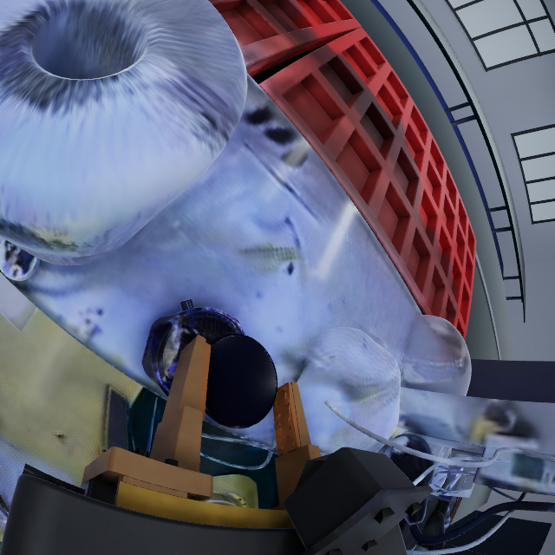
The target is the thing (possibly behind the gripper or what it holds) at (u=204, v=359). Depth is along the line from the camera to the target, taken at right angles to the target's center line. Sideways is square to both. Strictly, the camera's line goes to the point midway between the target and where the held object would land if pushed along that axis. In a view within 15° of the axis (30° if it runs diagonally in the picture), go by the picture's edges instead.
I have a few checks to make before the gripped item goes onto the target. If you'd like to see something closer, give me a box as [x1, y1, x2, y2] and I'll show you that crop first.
[140, 250, 380, 490]
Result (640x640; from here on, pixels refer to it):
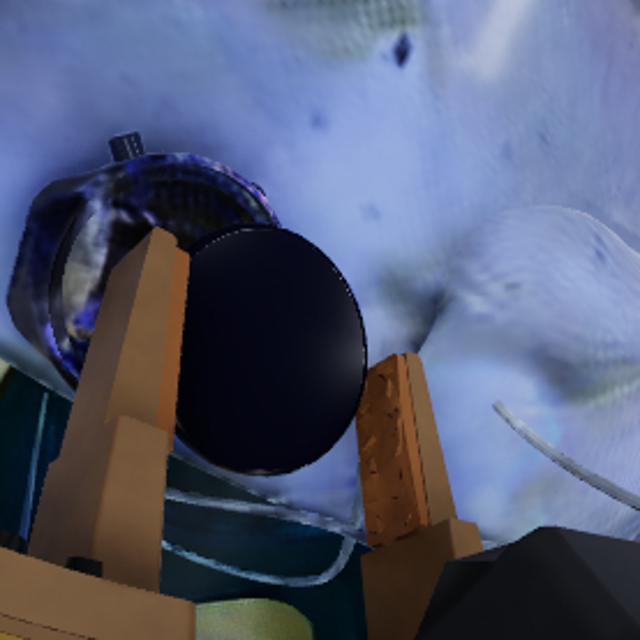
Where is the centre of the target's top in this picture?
(174, 293)
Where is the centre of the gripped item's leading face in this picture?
(261, 349)
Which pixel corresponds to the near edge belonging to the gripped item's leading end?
(149, 301)
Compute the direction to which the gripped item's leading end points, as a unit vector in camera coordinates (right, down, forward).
[-0.65, 0.33, 0.68]
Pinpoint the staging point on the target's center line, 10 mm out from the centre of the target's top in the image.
(199, 304)
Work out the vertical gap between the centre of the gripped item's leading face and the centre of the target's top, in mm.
8 mm
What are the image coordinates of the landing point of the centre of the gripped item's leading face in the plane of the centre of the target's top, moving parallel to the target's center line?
(239, 339)
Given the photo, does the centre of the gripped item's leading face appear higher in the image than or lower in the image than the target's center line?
Lower
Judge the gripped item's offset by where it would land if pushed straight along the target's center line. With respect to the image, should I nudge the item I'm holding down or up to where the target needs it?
up
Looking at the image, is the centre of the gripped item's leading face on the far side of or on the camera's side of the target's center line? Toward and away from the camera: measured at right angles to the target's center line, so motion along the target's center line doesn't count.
Far side
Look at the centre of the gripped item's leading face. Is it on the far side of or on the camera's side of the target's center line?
Far side
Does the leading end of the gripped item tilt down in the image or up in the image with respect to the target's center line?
Down
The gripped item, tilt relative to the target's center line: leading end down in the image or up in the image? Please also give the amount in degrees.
Down, 16°
